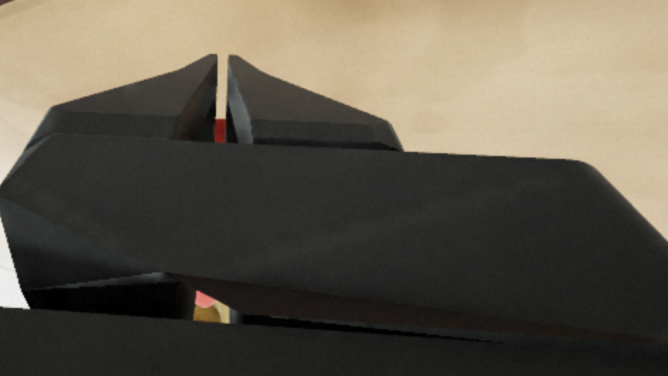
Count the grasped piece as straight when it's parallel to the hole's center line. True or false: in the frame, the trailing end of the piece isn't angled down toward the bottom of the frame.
True
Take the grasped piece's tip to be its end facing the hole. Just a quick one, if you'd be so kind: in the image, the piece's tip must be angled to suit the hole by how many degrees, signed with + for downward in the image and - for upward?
-17°
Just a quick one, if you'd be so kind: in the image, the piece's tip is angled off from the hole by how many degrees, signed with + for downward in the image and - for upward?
+17°
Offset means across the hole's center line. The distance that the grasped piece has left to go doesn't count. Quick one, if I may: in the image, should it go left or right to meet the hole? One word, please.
right
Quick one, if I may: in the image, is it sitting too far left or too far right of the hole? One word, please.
left
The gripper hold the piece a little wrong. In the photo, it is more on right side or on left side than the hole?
Left side
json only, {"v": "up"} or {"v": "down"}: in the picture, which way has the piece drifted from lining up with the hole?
{"v": "up"}
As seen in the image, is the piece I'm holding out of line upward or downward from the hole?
upward
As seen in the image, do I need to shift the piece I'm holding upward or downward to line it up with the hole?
downward
